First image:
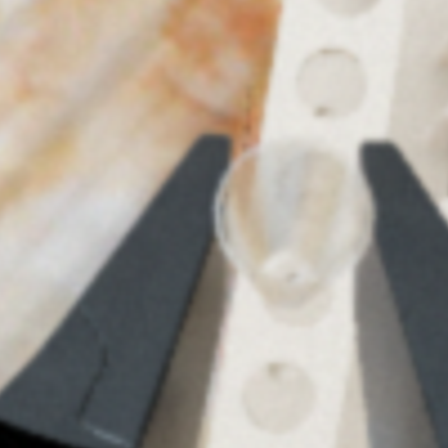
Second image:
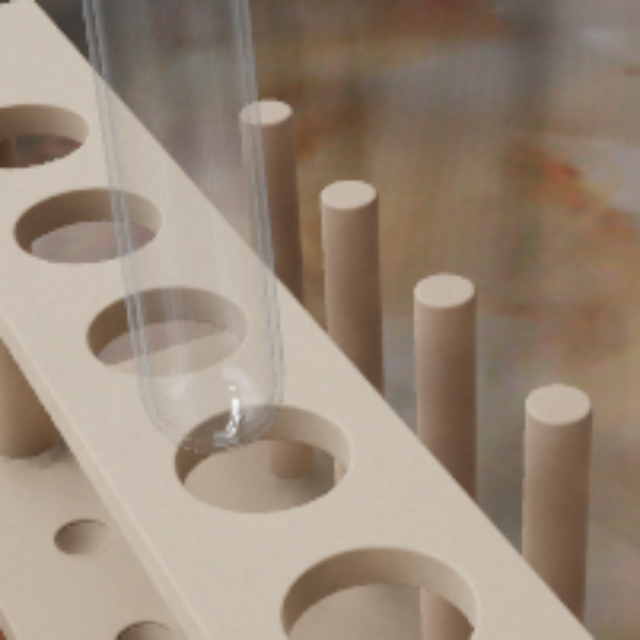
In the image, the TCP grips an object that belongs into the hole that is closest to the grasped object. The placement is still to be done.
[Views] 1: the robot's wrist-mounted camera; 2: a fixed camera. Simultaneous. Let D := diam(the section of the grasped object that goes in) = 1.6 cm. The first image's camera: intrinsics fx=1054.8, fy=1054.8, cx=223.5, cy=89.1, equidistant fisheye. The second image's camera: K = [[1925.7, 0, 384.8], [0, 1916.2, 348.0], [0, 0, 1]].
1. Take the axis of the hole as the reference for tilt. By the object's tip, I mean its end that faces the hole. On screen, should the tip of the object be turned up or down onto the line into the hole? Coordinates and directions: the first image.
up
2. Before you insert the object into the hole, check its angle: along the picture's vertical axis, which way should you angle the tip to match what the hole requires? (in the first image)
Up
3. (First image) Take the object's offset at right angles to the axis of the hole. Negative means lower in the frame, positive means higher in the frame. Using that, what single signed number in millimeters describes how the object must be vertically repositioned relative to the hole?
-3.8 mm
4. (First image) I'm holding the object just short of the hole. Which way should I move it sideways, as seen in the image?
Right.
